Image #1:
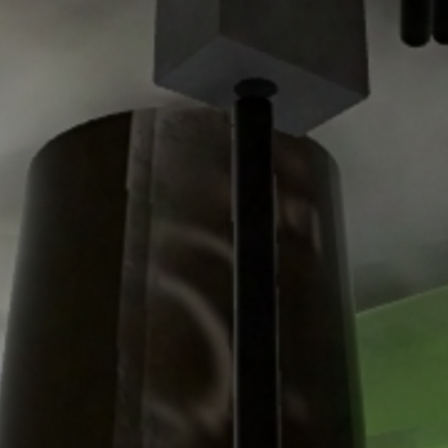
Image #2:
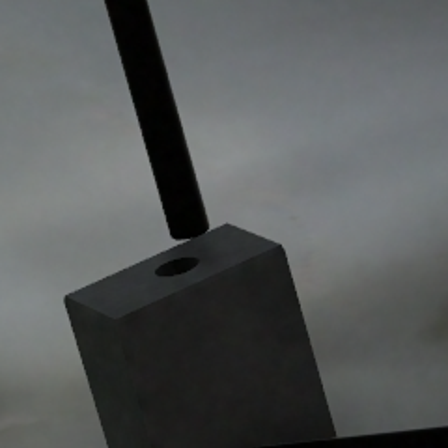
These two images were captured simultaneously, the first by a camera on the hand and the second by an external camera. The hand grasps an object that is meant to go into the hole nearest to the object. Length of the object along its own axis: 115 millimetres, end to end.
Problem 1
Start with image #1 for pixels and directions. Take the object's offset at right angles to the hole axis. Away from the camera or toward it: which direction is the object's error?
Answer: Toward the camera.
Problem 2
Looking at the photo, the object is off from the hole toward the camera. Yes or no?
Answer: Yes
